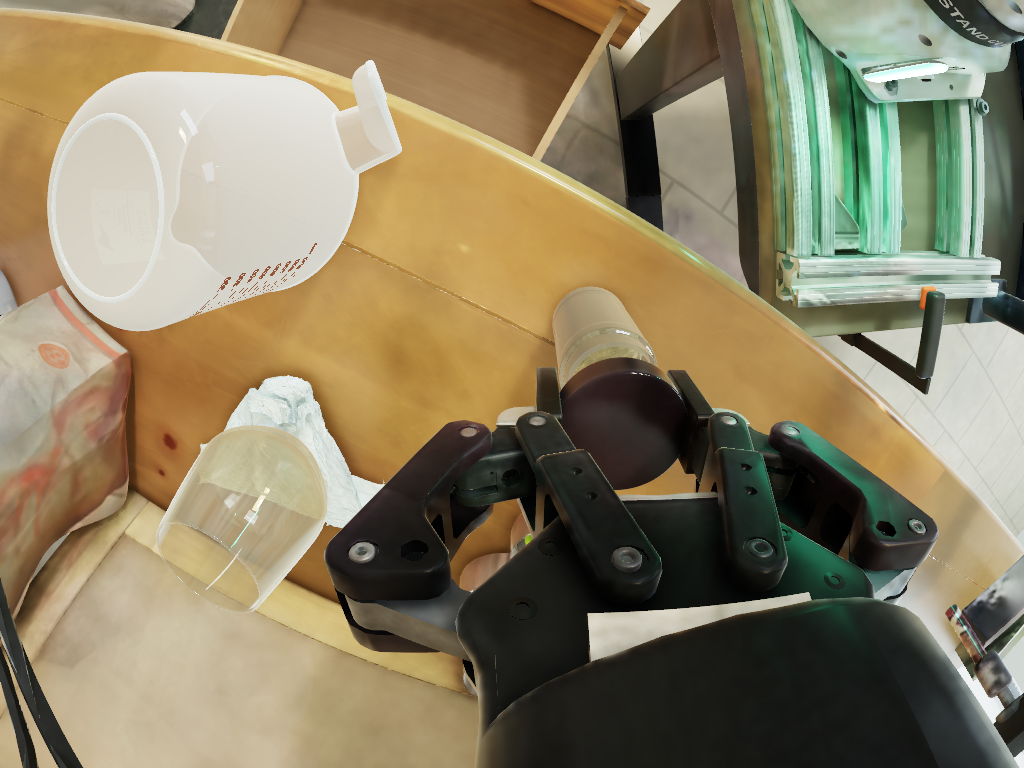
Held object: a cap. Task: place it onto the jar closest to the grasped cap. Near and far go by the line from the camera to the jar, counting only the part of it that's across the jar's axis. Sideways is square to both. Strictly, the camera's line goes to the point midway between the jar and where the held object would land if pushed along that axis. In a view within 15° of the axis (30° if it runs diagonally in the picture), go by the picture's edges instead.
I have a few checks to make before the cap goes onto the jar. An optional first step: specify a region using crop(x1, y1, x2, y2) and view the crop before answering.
crop(460, 290, 710, 540)
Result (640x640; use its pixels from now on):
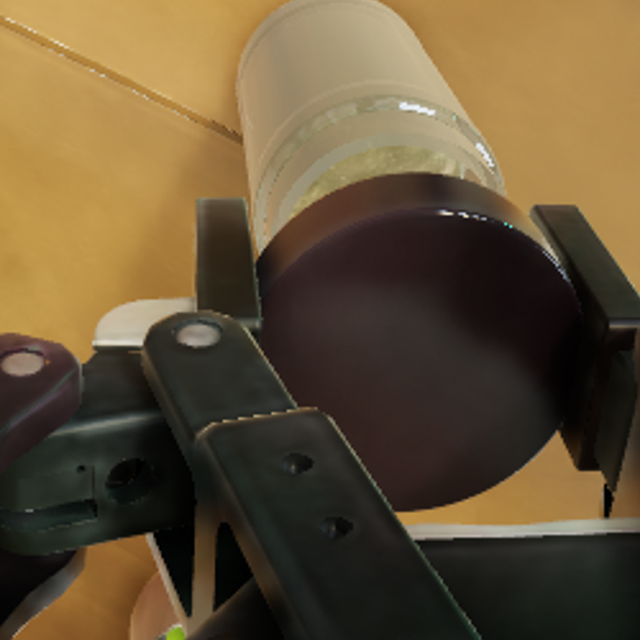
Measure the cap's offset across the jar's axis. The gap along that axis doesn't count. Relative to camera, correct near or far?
Far
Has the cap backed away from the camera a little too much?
No
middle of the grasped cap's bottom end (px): (402, 326)
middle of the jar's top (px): (393, 250)
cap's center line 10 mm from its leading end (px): (415, 365)
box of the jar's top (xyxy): [270, 134, 515, 357]
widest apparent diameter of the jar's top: 251 px
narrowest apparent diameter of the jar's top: 222 px
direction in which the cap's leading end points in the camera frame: [0.04, -0.42, 0.91]
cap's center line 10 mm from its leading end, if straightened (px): (415, 365)
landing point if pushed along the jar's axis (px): (374, 240)
